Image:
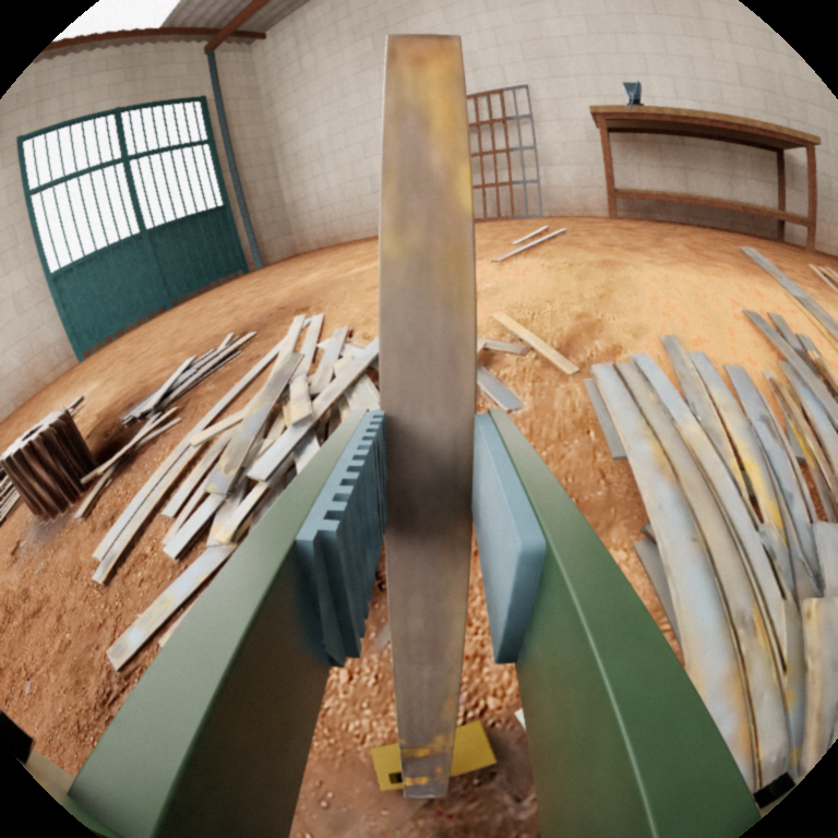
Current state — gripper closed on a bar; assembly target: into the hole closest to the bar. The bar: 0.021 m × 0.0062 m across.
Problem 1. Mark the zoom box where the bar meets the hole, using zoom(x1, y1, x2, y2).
zoom(350, 668, 520, 838)
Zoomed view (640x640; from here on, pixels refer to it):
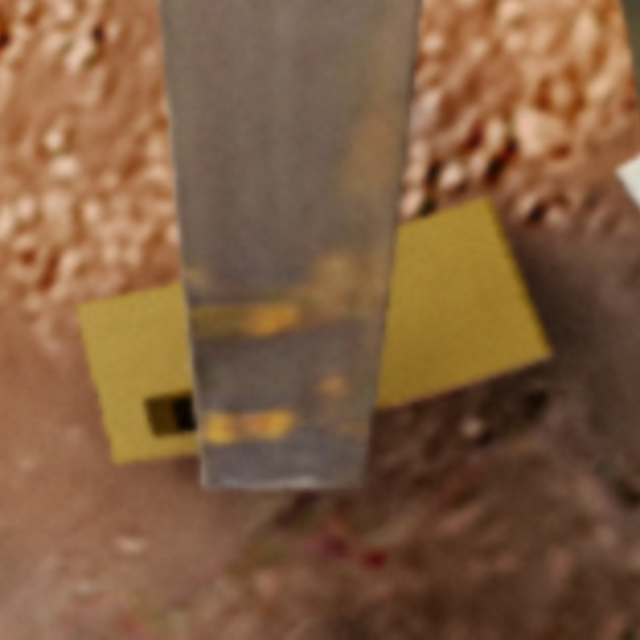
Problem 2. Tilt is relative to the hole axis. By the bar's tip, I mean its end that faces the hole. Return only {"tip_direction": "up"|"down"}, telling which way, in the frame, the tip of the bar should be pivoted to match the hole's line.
{"tip_direction": "up"}
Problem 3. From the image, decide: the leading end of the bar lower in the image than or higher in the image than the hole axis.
lower
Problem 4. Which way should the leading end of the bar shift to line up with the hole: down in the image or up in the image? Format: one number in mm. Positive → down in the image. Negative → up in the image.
-10.4
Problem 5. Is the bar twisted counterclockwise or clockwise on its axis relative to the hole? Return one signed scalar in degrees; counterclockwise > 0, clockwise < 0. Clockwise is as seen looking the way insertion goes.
-12
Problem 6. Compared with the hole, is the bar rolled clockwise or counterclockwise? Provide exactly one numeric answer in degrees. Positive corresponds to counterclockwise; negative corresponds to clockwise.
-12
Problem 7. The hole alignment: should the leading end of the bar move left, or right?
left
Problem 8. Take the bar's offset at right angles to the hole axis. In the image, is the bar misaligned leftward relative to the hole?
No
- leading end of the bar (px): [283, 470]
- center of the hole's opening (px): [221, 404]
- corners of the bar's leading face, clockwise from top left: [203, 452], [361, 448], [364, 485], [203, 489]
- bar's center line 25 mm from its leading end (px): [284, 404]
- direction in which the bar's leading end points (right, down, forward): [0.01, 0.99, 0.16]
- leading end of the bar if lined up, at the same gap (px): [210, 403]
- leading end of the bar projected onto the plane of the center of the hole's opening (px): [292, 468]
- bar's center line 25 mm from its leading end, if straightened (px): [247, 478]
